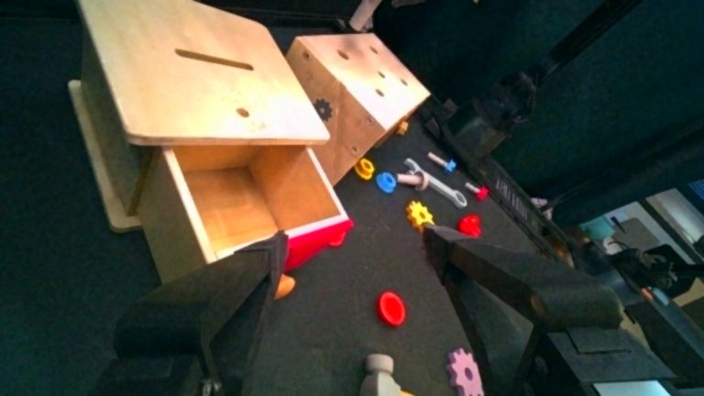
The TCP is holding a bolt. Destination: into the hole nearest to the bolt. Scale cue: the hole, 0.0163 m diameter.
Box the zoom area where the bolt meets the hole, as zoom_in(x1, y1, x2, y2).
zoom_in(300, 0, 400, 100)
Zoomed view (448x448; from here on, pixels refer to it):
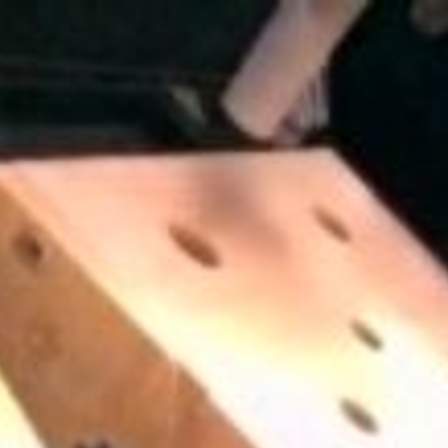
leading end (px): [244, 120]
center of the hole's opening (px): [193, 244]
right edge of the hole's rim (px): [219, 266]
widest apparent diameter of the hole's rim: 69 px
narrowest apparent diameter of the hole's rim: 23 px
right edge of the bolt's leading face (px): [267, 140]
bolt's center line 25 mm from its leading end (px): [308, 23]
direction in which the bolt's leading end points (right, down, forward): [-0.58, 0.53, 0.62]
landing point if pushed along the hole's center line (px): [178, 219]
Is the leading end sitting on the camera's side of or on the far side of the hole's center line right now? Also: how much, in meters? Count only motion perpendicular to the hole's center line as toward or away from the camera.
Unclear from this view: somewhere between 0.0030 m to the far side and 0.0160 m to the far side. I'd look again from closer, or from another side.
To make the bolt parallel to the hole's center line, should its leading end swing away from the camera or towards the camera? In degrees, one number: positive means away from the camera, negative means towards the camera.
-1
